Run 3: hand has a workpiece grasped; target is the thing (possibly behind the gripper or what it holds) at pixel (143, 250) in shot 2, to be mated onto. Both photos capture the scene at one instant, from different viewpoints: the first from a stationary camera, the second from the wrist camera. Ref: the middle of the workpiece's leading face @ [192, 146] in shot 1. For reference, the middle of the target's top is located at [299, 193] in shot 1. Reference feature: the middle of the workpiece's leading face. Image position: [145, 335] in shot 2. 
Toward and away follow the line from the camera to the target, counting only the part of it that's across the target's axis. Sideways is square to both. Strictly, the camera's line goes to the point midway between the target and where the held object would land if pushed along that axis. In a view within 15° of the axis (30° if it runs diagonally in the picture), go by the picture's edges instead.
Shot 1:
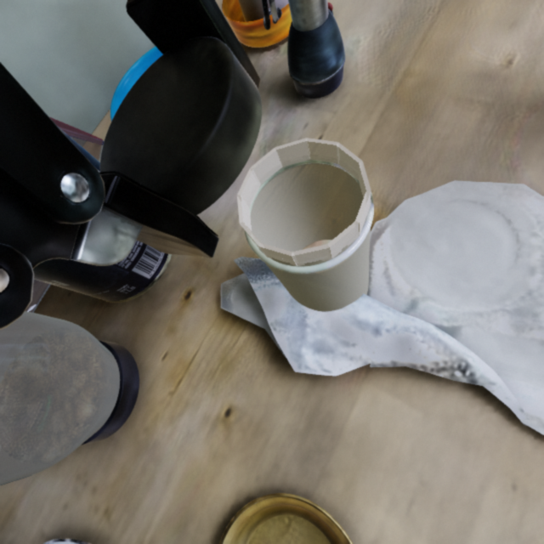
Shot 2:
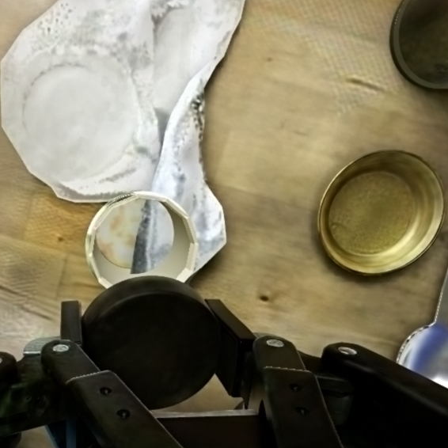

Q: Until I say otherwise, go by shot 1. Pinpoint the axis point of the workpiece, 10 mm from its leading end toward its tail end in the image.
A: [166, 124]
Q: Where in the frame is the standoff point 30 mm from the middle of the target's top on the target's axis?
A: [276, 123]
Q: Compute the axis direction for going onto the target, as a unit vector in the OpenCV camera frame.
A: [0.26, 0.33, 0.91]
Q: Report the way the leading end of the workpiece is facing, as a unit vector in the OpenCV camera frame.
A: [0.50, 0.26, 0.82]
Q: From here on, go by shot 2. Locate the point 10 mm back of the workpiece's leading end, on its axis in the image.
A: [150, 350]
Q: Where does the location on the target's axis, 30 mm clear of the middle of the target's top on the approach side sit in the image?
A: [151, 260]
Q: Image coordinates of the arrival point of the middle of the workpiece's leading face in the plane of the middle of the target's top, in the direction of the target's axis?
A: [140, 320]
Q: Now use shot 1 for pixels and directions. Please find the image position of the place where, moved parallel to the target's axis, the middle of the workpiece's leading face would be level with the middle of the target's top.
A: [221, 186]
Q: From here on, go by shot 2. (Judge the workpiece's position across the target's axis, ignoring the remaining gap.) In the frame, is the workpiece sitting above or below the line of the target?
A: Below
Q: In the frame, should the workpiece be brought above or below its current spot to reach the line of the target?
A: Above
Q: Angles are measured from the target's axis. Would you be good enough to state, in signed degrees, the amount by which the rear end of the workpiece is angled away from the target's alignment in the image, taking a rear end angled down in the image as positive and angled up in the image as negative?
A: +14°
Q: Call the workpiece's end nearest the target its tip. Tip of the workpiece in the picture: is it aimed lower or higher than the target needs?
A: higher
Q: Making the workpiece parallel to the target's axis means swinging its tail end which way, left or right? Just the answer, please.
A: left
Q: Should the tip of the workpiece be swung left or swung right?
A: It should be swung right.
